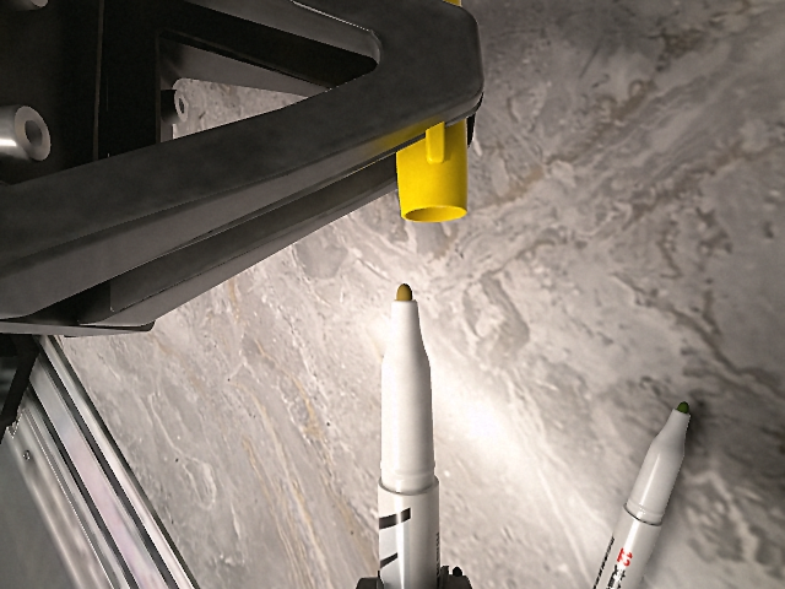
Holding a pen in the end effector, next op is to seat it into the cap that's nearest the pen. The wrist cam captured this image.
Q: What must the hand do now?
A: Tilt the pen's back end 11° towards the camera, pivoting on its leading end. Move the pen 5 mm right and 3 mm away from the camera. Then push it straight in.
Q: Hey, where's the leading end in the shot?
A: [404, 283]
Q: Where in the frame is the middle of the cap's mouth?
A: [434, 214]
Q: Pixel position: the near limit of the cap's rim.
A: [435, 207]
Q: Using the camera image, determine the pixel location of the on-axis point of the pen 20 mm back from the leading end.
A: [406, 406]
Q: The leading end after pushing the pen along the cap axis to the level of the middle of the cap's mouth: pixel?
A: [401, 211]
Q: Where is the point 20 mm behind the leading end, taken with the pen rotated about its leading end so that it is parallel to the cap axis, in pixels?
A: [409, 412]
